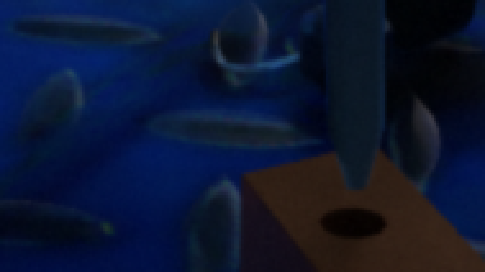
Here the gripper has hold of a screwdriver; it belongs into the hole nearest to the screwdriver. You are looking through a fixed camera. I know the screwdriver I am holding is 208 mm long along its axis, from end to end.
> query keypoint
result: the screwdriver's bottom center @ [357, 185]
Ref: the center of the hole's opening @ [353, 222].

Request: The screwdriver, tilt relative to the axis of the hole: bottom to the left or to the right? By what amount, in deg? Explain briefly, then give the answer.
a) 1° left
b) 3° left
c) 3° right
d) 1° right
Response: Bottom at [357, 185]
10 mm back along its center line: [354, 117]
If it were straight, that would be at [361, 106]
The difference has a component of 6.2 px to the left
At about 9.54 px/mm, that's 6.2 / 9.54 = 0.6 mm
Its tail end leans asin(0.6 / 10) = 3° that way, so its bottom points to the right
Final answer: c
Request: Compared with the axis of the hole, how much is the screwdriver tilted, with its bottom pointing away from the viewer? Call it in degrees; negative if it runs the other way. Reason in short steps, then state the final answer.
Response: Bottom at [357, 185]
10 mm back along its center line: [354, 117]
If it were straight, that would be at [361, 106]
The difference has a component of 9.8 px toward the viewer
At about 4.99 px/mm, that's 9.8 / 4.99 = 2.0 mm
Its tail end leans asin(2.0 / 10) = 12° that way, so its bottom points away from the viewer
Final answer: 12
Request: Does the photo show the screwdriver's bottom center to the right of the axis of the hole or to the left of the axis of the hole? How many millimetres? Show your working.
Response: Bottom at [357, 185], hole at [353, 222]
Gap along the axis ≈ 5.0 mm
Pushed straight in, it lands at [355, 223]
Its miss has a component of 2.0 px to the right
Scale that way ≈ 9.1 px/mm
Offset = 2.0 / 9.1 = 0.2 mm
Final answer: 0.2 mm right
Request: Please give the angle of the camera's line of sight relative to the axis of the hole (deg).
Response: 54
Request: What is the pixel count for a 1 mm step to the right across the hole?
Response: 9.1
